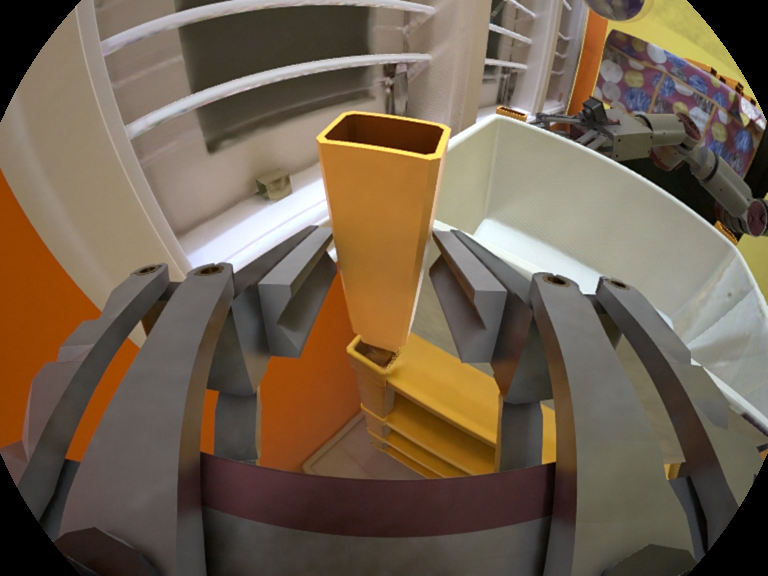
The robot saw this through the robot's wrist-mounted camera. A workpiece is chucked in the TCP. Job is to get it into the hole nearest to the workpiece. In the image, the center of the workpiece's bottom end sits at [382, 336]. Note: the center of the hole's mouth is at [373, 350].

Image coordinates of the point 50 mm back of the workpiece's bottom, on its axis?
[383, 299]
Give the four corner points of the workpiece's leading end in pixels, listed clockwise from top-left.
[368, 320], [404, 331], [398, 353], [360, 341]
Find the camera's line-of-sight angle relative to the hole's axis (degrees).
27 degrees
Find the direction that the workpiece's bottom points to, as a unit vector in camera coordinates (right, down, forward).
[-0.01, 0.53, 0.85]
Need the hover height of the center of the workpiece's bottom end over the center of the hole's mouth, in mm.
28.3 mm
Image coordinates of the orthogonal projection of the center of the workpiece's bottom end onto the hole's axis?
[372, 331]
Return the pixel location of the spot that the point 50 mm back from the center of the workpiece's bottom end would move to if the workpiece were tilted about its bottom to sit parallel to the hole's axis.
[382, 289]
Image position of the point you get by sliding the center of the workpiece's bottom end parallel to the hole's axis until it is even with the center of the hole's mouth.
[382, 355]
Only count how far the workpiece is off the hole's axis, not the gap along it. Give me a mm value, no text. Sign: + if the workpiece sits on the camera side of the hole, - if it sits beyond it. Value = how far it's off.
4.4
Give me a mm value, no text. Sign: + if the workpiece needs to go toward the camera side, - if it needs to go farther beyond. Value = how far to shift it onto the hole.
-4.4
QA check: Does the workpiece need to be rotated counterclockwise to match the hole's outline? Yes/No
No
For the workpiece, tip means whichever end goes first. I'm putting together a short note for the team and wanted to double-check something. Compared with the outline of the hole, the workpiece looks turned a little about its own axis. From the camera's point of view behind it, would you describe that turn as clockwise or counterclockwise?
Counterclockwise
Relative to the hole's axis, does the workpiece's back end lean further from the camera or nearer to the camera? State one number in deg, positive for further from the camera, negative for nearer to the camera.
-7
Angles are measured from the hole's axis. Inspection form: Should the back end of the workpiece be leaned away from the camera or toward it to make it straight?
The back end should be leaned 7° away from the camera.
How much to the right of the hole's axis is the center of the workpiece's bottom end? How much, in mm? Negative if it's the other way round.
6.8
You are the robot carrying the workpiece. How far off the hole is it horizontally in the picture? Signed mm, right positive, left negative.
+6.8 mm
